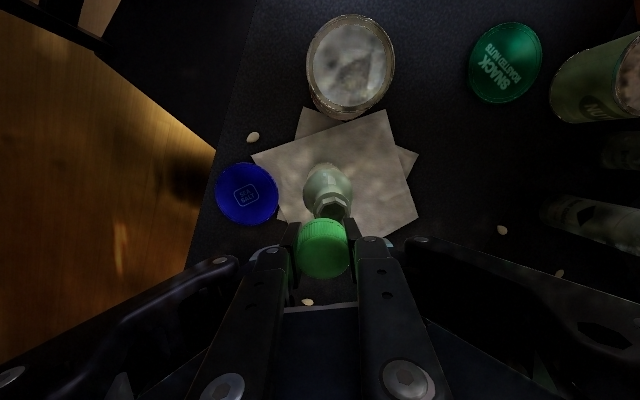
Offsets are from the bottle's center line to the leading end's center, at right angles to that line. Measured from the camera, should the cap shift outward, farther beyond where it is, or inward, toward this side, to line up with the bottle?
Inward
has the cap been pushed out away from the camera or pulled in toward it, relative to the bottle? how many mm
pushed out away from the camera, 4 mm
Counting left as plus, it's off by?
8 mm
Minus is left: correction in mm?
8 mm
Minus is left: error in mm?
-8 mm
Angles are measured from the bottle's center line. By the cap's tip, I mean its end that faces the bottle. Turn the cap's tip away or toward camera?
away
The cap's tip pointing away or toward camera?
toward
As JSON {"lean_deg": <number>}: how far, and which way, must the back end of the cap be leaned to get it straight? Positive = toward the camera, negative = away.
{"lean_deg": 9.0}
